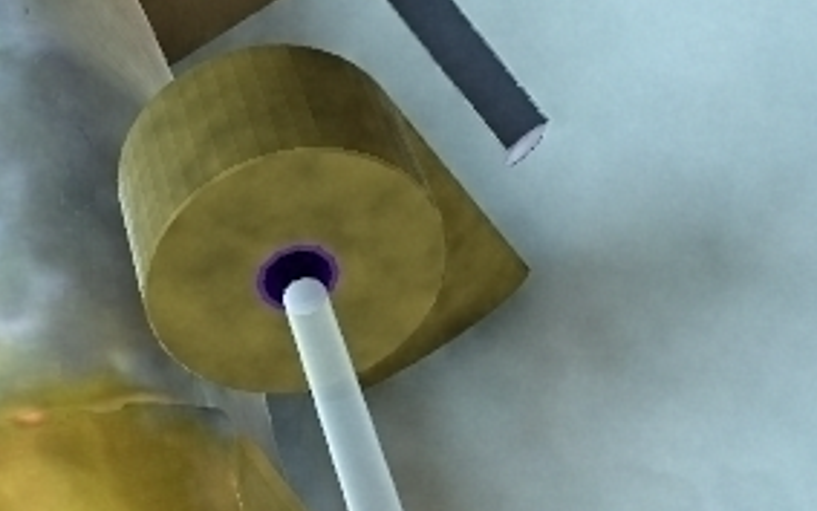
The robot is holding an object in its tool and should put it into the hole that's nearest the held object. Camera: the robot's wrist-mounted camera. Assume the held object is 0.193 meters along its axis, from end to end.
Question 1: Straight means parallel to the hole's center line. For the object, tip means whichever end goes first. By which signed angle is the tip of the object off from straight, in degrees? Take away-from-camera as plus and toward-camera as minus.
+7°

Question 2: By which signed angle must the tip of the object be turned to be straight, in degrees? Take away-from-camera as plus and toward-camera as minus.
-7°

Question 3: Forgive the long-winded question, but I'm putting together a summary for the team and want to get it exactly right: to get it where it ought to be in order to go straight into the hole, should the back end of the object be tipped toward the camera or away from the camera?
Away

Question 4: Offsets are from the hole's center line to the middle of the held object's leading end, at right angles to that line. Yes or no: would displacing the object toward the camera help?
No
